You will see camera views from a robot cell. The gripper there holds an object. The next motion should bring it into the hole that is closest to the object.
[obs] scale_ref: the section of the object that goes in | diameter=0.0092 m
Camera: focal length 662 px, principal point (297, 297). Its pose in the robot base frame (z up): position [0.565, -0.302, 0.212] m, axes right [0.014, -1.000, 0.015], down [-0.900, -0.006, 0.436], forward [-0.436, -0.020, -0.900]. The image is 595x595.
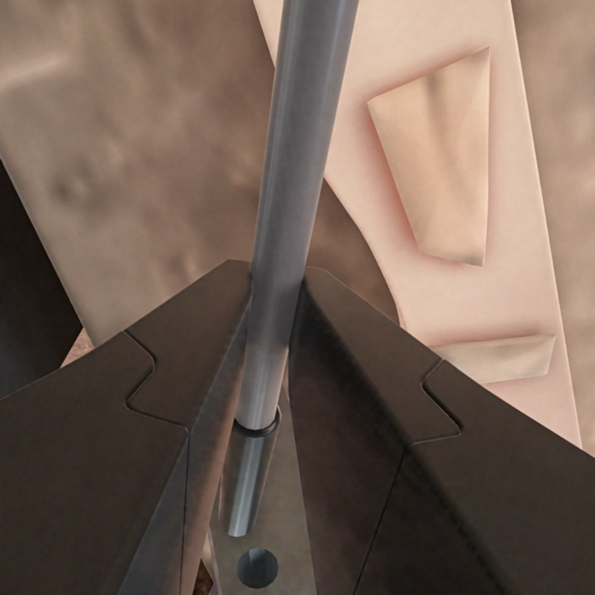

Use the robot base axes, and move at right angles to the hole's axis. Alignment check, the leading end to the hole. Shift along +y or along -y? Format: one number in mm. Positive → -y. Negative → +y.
4
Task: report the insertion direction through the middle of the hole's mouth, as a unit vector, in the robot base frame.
[-0.97, 0.00, -0.26]
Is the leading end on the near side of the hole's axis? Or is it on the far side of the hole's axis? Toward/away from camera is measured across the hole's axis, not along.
far side
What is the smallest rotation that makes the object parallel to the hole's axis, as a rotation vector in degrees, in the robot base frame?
[-2, 5, 7]
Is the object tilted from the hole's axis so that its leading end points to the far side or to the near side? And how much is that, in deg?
far side, 6 degrees
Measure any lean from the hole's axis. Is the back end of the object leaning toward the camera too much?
Yes
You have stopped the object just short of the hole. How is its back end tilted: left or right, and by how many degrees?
Right, 6°
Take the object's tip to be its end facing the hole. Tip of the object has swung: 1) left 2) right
1
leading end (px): (236, 521)
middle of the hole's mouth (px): (257, 568)
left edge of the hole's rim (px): (236, 570)
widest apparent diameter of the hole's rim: 43 px
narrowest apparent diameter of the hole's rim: 40 px
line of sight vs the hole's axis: 27 degrees
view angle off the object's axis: 26 degrees
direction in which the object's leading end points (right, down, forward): [-0.14, 0.69, 0.71]
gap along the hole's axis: 20 mm
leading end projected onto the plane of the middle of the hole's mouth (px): (240, 565)
